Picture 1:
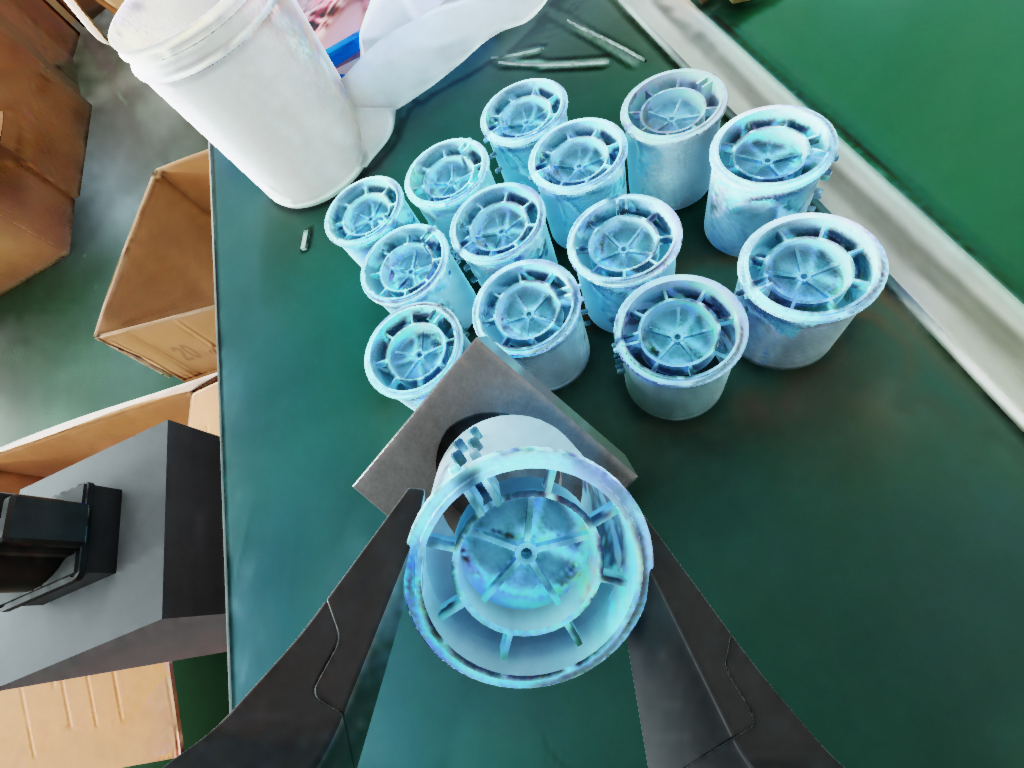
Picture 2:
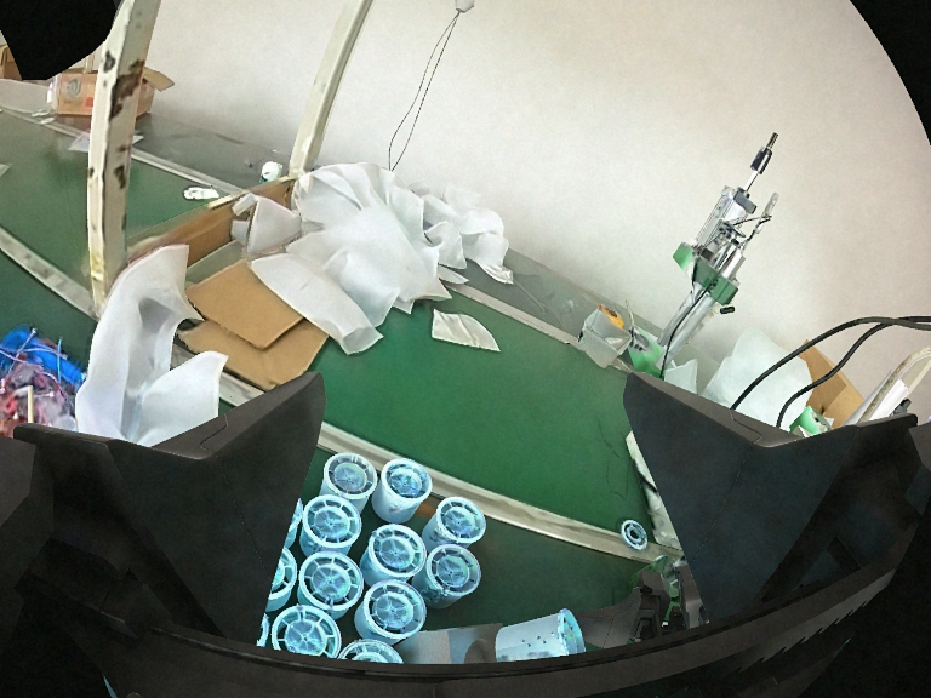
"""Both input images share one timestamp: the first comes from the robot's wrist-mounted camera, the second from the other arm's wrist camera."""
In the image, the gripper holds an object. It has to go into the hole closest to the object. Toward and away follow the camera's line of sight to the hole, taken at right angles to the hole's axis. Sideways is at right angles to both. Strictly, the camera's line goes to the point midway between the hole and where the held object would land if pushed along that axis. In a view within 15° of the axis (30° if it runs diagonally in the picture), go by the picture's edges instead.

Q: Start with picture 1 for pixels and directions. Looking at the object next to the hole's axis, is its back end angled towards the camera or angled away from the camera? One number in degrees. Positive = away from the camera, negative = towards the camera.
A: -3
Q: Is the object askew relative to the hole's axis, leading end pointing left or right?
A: Left
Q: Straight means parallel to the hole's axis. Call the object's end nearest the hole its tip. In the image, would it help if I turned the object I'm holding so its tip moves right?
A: Yes
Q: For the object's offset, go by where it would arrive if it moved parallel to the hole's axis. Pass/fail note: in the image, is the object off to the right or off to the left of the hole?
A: Off to the right
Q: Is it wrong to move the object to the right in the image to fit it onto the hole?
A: Yes
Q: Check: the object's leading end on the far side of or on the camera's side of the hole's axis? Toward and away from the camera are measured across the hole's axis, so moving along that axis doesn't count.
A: Camera's side
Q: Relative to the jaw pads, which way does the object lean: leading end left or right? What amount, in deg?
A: 0°
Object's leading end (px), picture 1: [511, 489]
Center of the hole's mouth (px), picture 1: [492, 479]
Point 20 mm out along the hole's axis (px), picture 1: [485, 498]
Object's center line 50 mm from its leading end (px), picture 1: [528, 563]
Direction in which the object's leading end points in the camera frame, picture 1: [-0.08, -0.11, 0.99]
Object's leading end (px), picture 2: [510, 655]
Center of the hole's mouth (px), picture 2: [482, 668]
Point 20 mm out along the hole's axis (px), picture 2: [503, 667]
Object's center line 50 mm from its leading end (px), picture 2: [568, 641]
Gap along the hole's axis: 24.9 mm
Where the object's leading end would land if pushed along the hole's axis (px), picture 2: [483, 656]
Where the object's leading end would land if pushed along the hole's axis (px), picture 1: [516, 466]
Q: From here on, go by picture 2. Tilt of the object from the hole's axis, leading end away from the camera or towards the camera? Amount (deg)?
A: Towards, 5°
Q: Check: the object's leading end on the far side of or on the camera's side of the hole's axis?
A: Far side
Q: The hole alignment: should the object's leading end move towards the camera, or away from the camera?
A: Towards
